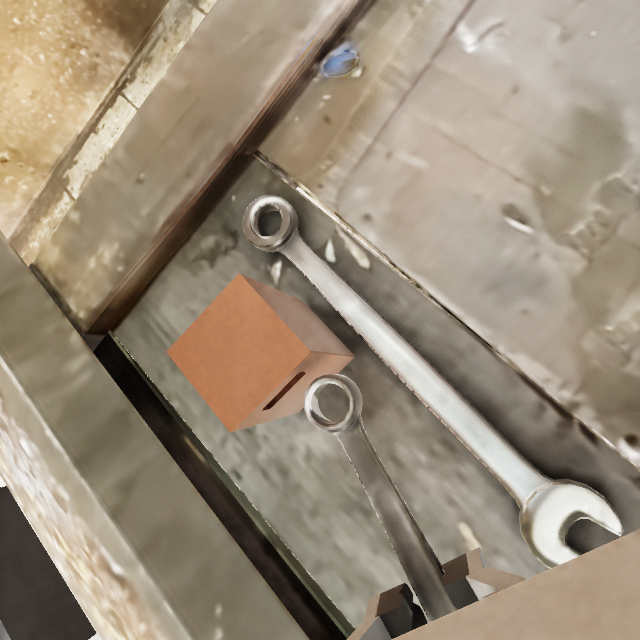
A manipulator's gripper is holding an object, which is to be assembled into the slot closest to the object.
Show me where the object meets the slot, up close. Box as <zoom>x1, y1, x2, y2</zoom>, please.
<zoom>200, 270, 540, 610</zoom>
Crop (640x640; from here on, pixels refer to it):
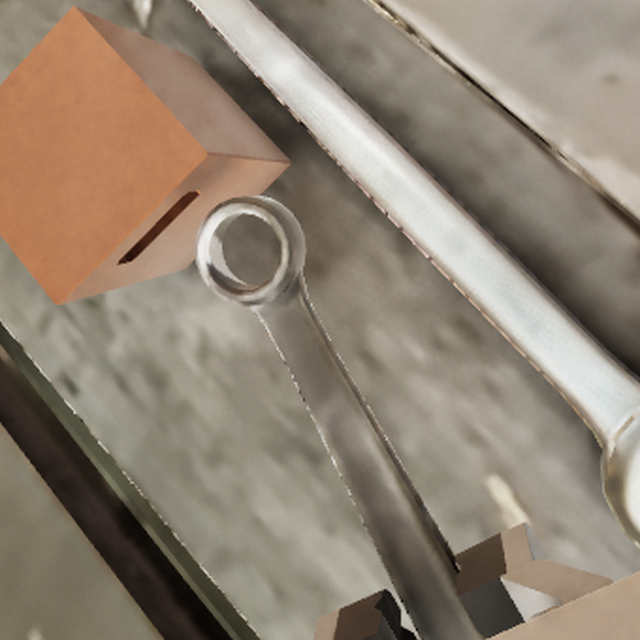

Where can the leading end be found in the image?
[225, 202]

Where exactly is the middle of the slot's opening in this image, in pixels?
[159, 227]

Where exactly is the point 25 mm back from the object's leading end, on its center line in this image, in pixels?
[282, 310]

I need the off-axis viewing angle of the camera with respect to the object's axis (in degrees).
81.3°

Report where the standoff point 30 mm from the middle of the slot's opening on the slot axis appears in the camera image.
[249, 332]

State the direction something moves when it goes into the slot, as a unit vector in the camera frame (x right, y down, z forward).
[-0.66, -0.70, 0.27]

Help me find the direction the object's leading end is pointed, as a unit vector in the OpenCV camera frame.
[-0.47, -0.84, 0.26]

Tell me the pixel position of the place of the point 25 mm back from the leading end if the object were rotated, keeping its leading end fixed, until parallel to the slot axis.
[306, 292]

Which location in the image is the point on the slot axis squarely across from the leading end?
[180, 252]

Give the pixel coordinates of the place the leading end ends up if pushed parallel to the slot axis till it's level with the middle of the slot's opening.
[202, 177]

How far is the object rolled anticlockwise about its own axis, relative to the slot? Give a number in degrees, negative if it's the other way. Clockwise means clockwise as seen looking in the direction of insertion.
+4.4

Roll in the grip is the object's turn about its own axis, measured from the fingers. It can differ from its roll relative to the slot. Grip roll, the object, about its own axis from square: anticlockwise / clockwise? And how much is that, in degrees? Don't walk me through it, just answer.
anticlockwise, 5.5°

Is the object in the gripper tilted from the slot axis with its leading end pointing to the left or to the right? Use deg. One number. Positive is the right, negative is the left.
+13.6

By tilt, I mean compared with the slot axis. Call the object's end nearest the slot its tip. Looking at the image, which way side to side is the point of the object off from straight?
Right

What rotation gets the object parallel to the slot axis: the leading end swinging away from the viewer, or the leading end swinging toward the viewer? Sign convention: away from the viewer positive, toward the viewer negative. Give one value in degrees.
+2.1

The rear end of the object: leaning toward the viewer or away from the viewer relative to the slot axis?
away

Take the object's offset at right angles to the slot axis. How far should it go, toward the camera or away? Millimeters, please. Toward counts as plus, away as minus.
-9.1 mm

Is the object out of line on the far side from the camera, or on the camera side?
On the camera side, 9.1 mm.
